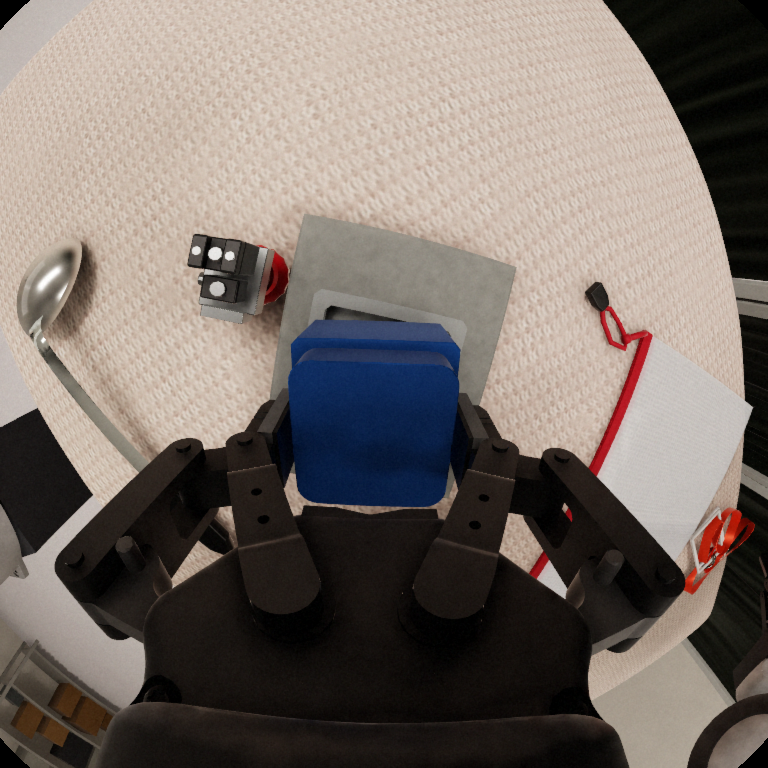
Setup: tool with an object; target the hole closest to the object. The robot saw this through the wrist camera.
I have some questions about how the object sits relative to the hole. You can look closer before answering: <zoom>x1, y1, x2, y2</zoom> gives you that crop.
<zoom>190, 260, 450, 520</zoom>
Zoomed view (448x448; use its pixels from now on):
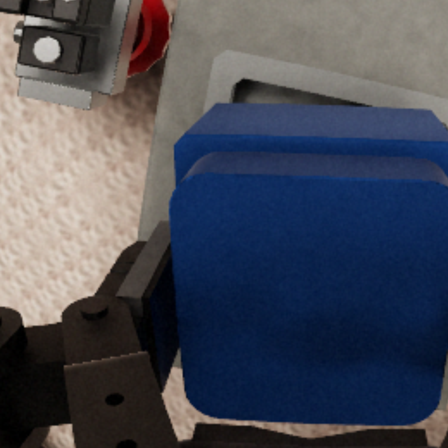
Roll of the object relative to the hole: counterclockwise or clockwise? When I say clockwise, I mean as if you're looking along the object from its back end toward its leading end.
Counterclockwise
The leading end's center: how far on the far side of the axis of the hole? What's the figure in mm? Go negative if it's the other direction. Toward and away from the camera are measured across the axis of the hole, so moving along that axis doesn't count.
-0.4
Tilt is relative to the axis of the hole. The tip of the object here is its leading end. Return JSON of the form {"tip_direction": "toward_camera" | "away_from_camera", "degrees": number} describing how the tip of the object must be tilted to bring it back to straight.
{"tip_direction": "away_from_camera", "degrees": 4}
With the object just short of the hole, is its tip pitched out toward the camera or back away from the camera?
Out toward the camera
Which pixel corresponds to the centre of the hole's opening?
(320, 211)
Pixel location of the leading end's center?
(320, 217)
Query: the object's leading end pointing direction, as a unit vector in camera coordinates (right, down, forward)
[0.00, -0.35, 0.94]
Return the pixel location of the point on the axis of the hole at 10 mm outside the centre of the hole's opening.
(322, 221)
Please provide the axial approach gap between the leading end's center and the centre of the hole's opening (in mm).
7.3 mm
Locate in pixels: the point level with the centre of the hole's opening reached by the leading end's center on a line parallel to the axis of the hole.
(318, 210)
